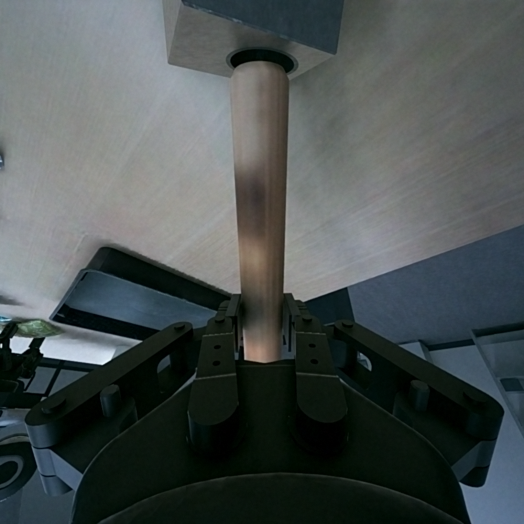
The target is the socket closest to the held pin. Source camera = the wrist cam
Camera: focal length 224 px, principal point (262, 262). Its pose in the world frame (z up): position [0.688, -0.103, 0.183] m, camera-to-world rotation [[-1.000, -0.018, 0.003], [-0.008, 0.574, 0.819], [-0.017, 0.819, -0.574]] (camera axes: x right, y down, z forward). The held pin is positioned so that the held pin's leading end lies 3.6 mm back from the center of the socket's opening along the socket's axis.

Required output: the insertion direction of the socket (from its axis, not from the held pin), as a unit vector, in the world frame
[-0.04, -0.85, -0.53]
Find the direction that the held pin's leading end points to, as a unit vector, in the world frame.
[0.03, -0.85, -0.53]
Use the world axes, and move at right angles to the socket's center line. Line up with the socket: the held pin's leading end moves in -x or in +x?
-x
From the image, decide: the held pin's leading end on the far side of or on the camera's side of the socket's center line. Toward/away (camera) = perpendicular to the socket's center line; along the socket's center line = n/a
Camera's side
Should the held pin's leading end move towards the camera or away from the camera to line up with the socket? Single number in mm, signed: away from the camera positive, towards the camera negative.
3
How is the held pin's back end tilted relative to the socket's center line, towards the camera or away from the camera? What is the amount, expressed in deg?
0 degrees
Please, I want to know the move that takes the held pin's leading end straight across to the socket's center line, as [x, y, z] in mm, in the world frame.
[-1.1, 1.6, -2.4]
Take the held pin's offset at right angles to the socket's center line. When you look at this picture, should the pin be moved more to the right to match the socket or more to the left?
right
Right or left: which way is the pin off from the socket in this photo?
It's off to the left.
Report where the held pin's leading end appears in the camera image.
(259, 71)
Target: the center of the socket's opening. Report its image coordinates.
(262, 64)
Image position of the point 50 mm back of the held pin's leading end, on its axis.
(260, 190)
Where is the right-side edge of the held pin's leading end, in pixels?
(286, 71)
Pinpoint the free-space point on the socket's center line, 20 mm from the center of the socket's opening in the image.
(260, 116)
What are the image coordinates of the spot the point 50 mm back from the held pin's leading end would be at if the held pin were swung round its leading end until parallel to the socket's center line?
(254, 189)
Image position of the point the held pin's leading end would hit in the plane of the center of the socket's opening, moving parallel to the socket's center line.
(259, 61)
